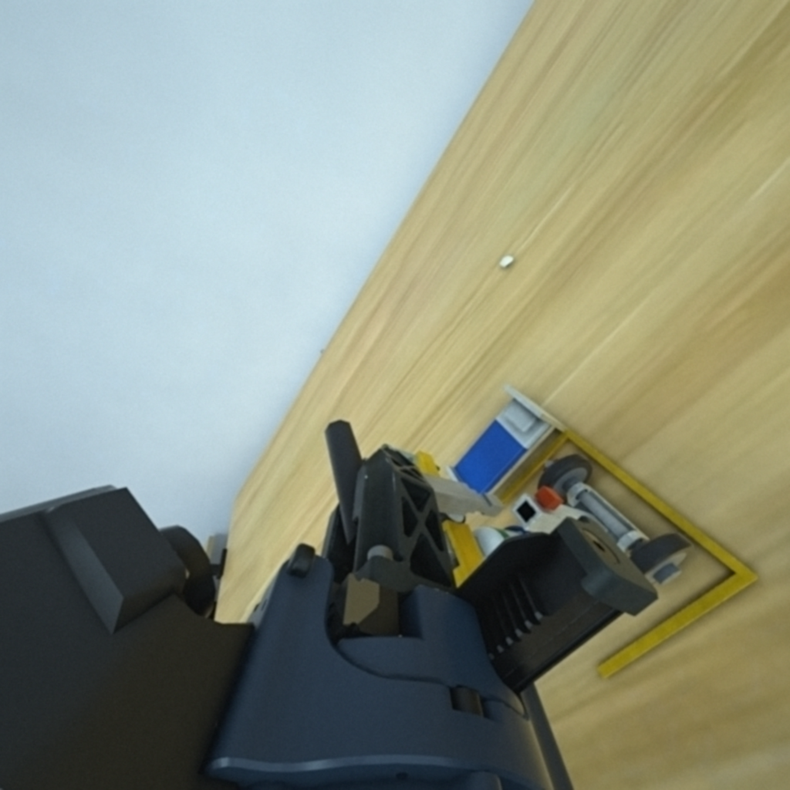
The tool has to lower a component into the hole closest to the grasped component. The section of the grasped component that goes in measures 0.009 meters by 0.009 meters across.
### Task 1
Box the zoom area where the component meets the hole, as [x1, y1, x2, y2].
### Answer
[460, 460, 570, 570]
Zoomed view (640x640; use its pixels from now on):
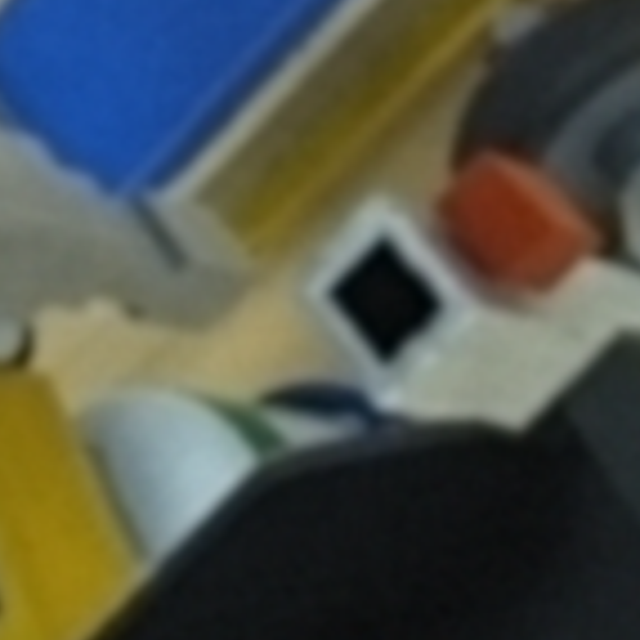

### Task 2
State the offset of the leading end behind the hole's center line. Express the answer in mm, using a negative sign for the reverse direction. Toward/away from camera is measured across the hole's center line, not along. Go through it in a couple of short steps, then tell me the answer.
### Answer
Leading end at [227, 274], hole at [377, 297]
Gap along the axis ≈ 13.1 mm
Pushed straight in, it lands at [299, 292]
Its miss has a component of 78.8 px away from the viewer
Scale that way ≈ 9.12 px/mm
Offset = 78.8 / 9.12 = 8.6 mm
=> 8.6

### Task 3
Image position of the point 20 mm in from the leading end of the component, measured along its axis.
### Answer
[103, 247]

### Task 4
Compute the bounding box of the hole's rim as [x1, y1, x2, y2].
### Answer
[312, 223, 446, 374]

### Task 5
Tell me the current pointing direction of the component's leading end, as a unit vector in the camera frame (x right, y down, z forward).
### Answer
[0.78, 0.33, 0.52]

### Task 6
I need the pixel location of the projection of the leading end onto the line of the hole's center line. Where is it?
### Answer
[305, 279]
